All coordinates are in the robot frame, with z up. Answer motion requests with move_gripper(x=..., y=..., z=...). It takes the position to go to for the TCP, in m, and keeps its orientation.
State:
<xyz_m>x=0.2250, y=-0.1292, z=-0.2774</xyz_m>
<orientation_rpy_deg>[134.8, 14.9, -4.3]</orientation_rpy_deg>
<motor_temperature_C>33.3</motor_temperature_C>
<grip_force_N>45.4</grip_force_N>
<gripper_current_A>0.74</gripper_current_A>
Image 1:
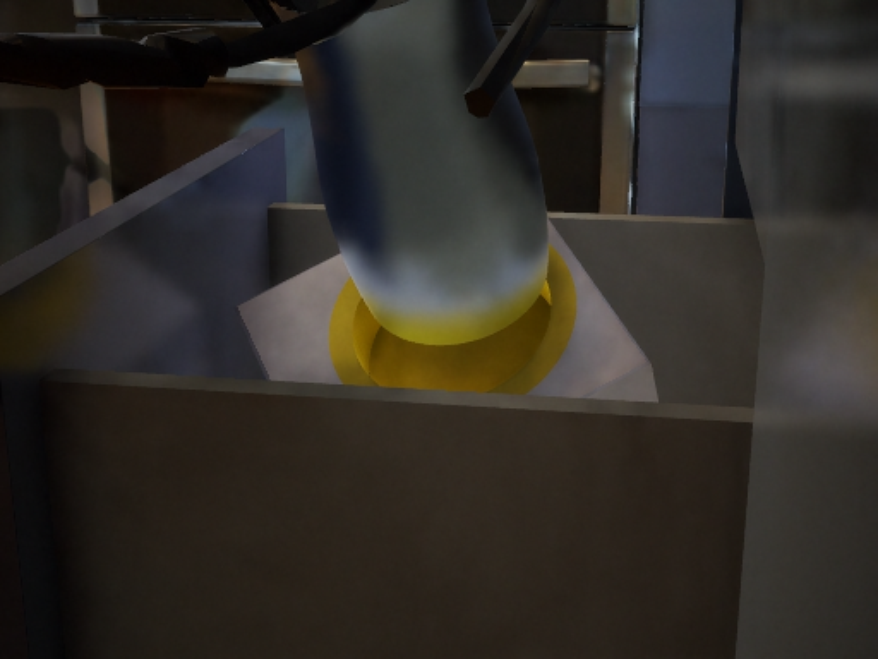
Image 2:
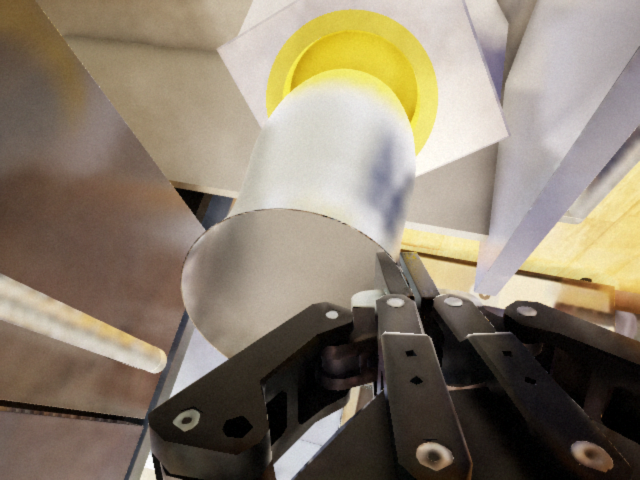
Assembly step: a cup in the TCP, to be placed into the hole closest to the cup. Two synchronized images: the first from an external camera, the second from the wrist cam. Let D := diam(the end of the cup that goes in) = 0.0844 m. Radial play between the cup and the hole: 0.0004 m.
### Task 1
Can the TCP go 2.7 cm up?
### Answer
move_gripper(x=0.2250, y=-0.1292, z=-0.2504)
